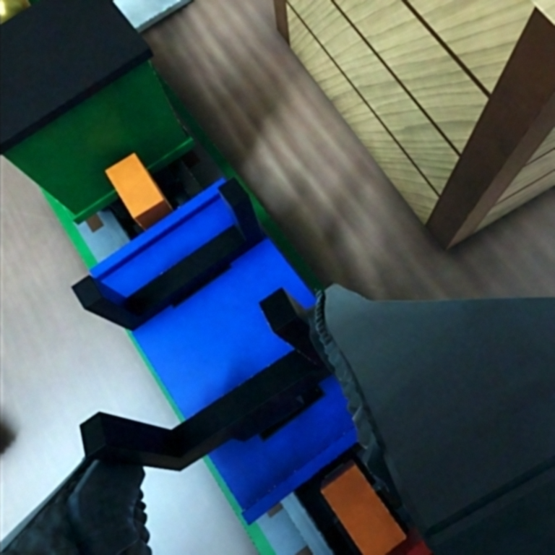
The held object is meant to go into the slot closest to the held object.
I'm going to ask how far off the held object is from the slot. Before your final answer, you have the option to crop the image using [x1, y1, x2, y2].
[140, 320, 370, 550]
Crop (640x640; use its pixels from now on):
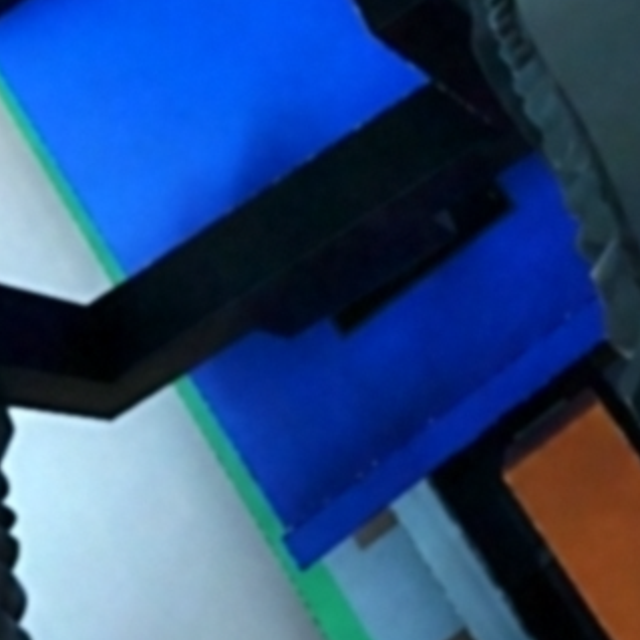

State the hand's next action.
Swing the held object's back end 19.6° to the right and 9.0° toward the bottom of the picture, pivoting on its leading end. Twist it 7.3° anticlockwise, as seen from its back end. Shift the held object 2 mm to the right and 3 mm toward the top of the picture. Then guide it straight in.
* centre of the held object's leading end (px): [367, 256]
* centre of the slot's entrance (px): [399, 228]
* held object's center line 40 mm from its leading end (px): [137, 159]
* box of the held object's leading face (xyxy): [275, 172, 463, 339]

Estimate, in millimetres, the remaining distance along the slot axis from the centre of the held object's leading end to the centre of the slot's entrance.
Unclear when looking along the axis: probably 4 to 21 mm. A side view would settle it.
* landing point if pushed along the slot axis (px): [383, 259]
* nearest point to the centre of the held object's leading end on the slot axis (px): [385, 221]
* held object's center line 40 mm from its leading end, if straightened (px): [307, 244]
